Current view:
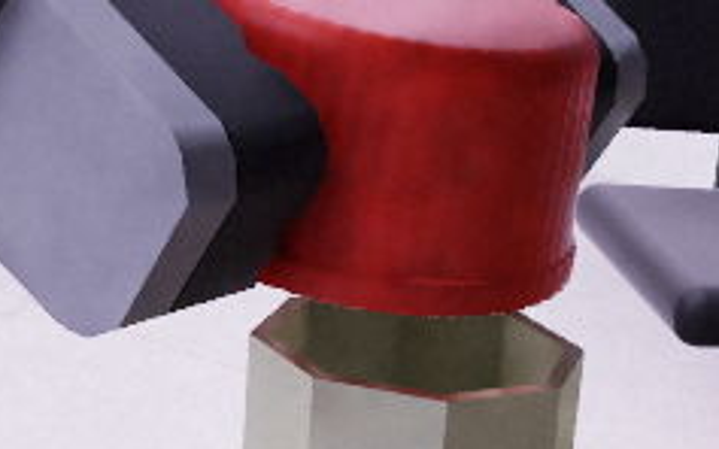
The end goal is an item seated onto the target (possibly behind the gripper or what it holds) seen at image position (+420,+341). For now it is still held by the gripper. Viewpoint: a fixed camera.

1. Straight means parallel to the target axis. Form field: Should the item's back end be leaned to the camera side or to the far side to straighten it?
The back end should be leaned 3.2° to the far side.
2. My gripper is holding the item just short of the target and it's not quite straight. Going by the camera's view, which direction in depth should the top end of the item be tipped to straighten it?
Away from the camera
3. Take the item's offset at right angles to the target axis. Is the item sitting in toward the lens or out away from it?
out
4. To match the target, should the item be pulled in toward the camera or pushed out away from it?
Pulled in
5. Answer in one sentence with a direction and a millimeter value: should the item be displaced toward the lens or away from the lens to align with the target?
It should be displaced 5.3 mm toward the lens.
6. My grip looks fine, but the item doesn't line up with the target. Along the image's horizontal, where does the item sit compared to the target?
To the left of it.
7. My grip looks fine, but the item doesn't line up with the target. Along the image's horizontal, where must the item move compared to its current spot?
To the right of it.
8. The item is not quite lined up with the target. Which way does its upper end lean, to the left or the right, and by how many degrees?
To the right, 3.8°
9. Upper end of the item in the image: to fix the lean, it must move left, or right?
left
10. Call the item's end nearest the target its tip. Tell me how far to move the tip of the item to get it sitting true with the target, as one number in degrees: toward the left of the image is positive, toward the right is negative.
-3.8°
